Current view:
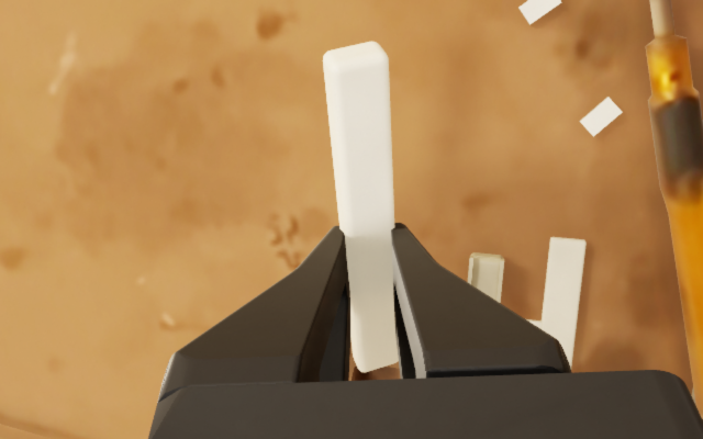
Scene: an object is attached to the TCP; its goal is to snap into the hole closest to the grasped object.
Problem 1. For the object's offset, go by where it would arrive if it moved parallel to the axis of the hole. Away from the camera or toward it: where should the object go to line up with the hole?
Away from it
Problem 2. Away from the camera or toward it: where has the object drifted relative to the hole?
Toward it
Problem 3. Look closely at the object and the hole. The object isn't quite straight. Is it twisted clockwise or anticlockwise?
anticlockwise
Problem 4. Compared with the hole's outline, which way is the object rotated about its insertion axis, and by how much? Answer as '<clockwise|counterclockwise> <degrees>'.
counterclockwise 29
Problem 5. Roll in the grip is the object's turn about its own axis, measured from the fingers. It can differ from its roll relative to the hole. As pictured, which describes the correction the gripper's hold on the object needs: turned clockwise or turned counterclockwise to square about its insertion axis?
It needs to be turned clockwise.
